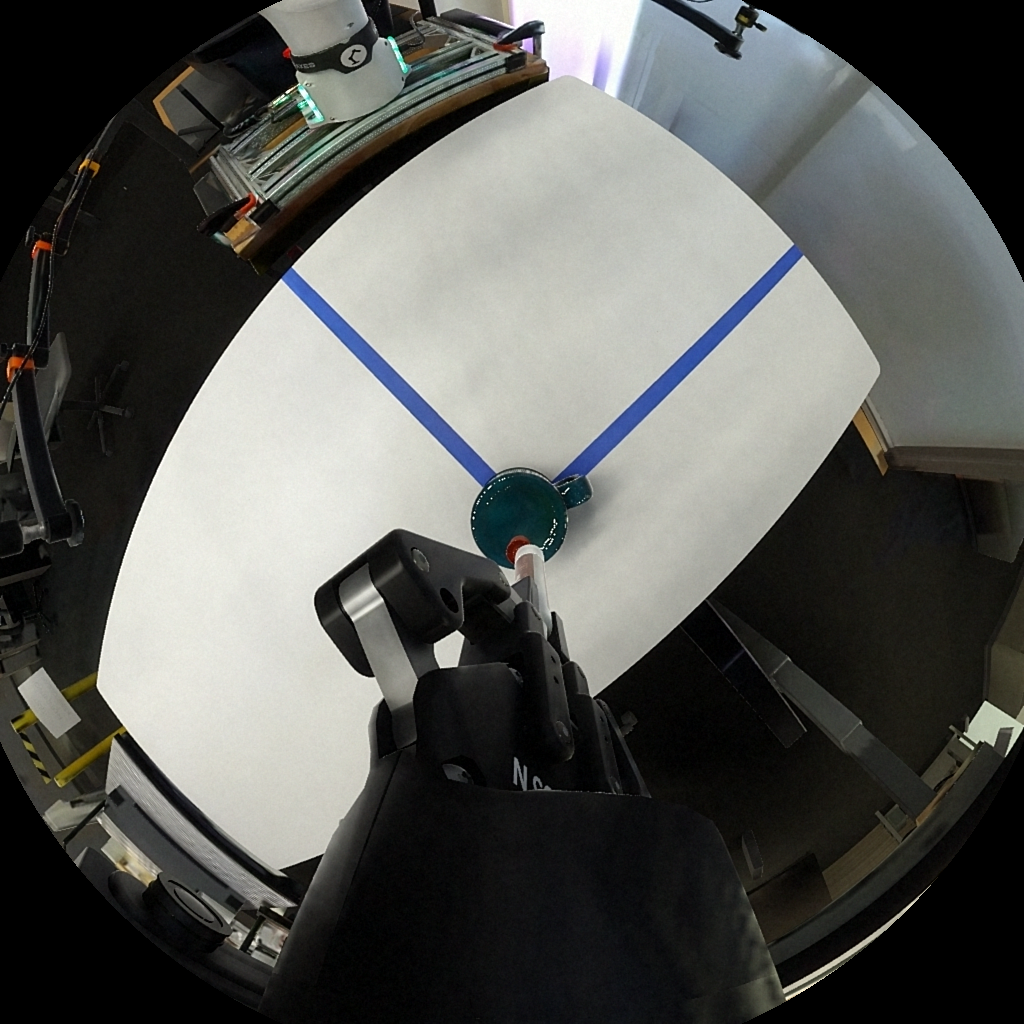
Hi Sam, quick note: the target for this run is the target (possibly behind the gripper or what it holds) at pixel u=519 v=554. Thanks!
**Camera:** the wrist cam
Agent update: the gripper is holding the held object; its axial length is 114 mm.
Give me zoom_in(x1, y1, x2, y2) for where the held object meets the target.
zoom_in(470, 510, 570, 610)
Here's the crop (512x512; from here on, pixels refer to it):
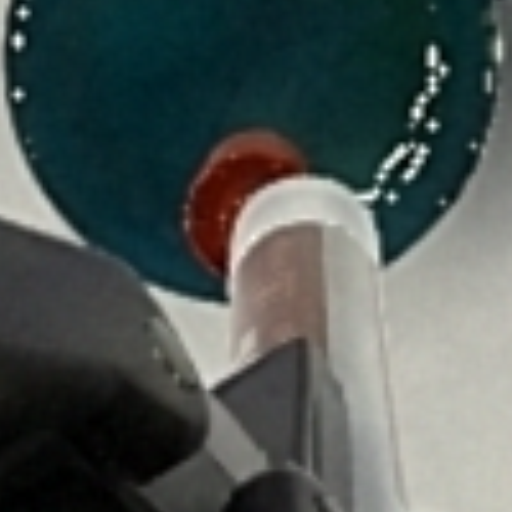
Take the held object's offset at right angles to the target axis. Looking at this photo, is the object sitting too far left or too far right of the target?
It's sitting too far right.
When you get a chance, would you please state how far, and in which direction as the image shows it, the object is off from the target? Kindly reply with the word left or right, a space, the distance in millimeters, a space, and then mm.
right 6 mm
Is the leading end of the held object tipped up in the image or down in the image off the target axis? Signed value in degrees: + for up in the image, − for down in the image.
4
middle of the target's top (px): (254, 228)
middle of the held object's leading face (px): (304, 244)
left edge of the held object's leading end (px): (232, 244)
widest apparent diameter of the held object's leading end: 144 px
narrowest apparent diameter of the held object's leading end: 135 px
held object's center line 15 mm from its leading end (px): (305, 286)
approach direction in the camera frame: [0.03, -0.13, 0.99]
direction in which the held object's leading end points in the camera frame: [0.03, -0.21, 0.98]
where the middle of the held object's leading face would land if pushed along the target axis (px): (303, 221)
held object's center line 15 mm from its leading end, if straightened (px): (306, 276)
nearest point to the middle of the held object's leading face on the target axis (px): (253, 251)
